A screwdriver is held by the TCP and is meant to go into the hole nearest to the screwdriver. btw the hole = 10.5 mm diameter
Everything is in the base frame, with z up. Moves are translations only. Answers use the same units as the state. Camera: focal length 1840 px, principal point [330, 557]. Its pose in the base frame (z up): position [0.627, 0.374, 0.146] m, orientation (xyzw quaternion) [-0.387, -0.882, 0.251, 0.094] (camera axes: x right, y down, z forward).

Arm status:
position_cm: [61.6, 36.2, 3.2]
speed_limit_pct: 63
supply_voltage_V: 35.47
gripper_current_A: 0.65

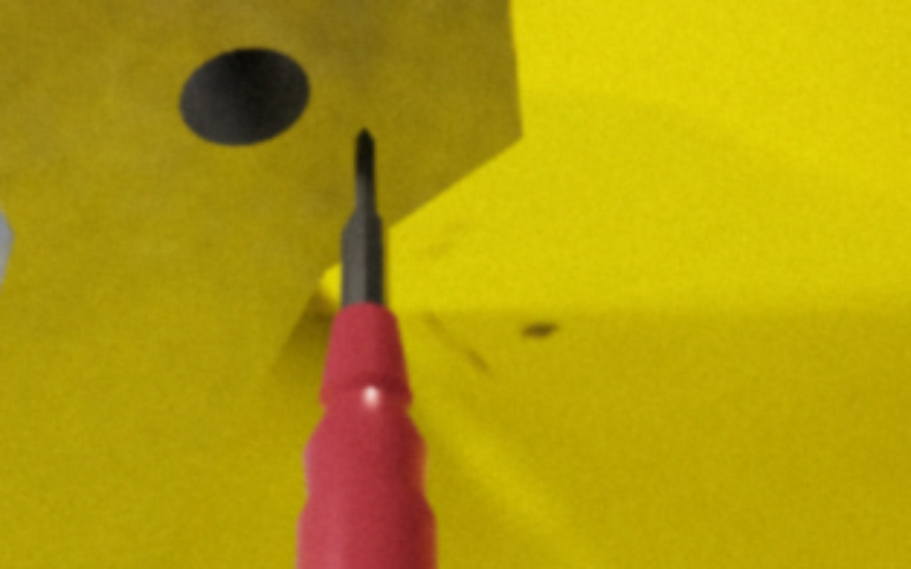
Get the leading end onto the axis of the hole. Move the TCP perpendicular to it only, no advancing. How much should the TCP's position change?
[0.7, -0.5, 0.3]
